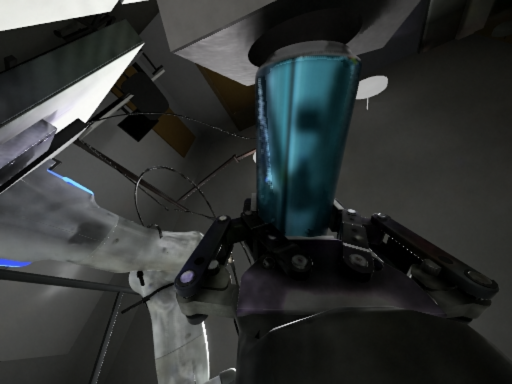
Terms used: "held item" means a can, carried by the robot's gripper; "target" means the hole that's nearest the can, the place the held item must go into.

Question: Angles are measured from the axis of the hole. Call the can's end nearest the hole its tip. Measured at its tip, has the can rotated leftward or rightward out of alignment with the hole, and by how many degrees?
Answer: Rightward, 8°

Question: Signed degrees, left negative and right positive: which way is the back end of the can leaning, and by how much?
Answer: -8°

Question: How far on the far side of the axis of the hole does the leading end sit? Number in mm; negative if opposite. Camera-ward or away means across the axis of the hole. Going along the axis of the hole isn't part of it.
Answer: -1.4

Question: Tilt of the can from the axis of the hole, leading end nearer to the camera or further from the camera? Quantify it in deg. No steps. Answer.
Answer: 0°
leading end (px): (305, 59)
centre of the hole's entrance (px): (299, 47)
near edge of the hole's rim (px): (297, 15)
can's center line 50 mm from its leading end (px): (298, 141)
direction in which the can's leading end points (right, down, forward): [-0.01, -0.92, -0.40]
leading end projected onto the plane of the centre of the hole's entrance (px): (305, 45)
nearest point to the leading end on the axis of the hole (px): (300, 61)
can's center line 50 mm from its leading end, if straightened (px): (307, 140)
